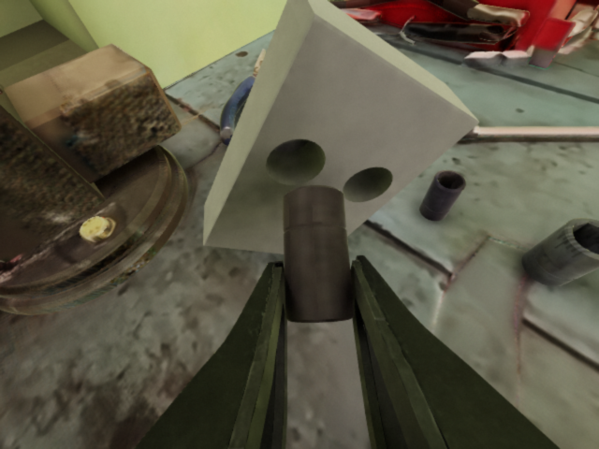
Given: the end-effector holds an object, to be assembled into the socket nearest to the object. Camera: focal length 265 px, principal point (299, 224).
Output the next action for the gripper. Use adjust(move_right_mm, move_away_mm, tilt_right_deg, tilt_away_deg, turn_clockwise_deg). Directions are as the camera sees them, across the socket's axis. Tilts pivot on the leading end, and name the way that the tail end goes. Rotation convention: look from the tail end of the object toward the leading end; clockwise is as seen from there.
adjust(-3.3, -0.1, 10, -18, 0)
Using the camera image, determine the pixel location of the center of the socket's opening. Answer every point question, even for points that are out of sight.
(296, 164)
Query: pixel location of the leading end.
(312, 195)
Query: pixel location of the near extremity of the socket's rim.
(289, 140)
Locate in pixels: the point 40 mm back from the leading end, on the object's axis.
(319, 311)
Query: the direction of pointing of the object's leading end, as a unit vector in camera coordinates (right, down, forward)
[-0.04, -0.97, 0.25]
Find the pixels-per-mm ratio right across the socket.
2.5
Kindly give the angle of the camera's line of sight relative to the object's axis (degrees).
69.7°
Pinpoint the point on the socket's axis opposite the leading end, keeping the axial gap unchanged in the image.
(303, 197)
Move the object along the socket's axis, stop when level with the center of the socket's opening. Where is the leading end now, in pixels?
(304, 162)
